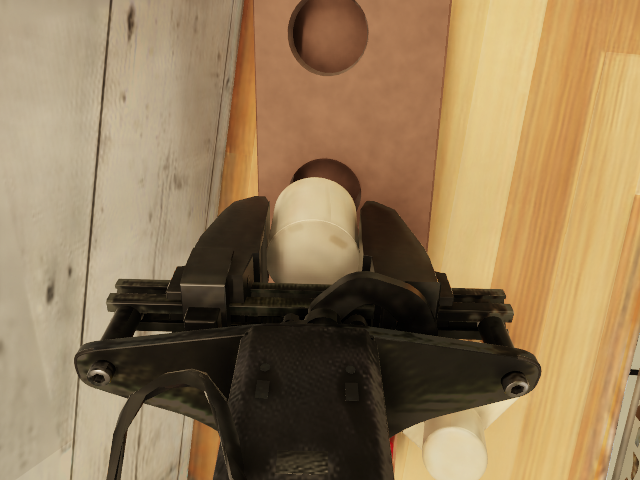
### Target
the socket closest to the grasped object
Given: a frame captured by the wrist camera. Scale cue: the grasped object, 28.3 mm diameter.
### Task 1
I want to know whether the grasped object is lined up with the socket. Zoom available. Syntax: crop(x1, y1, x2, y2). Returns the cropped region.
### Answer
crop(220, 80, 420, 280)
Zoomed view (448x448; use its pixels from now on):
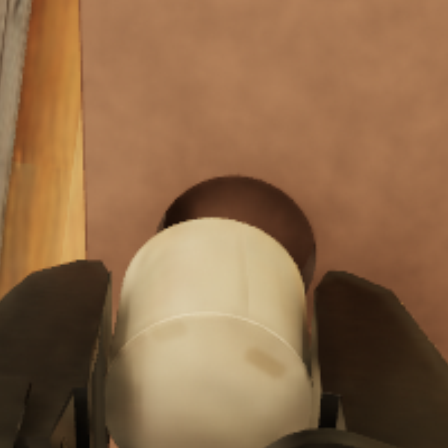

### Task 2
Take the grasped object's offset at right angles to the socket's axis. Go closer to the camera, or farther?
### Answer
Farther.

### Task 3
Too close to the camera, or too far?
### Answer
Too close.

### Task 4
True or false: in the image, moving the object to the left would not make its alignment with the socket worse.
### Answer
False

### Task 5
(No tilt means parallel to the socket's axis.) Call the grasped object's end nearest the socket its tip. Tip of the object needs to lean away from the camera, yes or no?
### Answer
Yes

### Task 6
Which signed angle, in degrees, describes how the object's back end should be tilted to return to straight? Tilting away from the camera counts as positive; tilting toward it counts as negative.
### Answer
-9°

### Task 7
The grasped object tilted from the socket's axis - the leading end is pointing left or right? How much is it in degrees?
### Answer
4° left

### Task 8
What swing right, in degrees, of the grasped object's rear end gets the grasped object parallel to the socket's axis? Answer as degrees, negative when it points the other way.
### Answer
-4
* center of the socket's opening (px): [234, 256]
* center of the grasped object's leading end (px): [213, 300]
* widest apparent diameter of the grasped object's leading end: 183 px
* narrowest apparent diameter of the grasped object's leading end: 161 px
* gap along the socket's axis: 31 mm
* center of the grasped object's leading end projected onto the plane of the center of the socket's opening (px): [225, 245]
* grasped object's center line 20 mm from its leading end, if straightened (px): [203, 346]
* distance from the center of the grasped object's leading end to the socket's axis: 3 mm
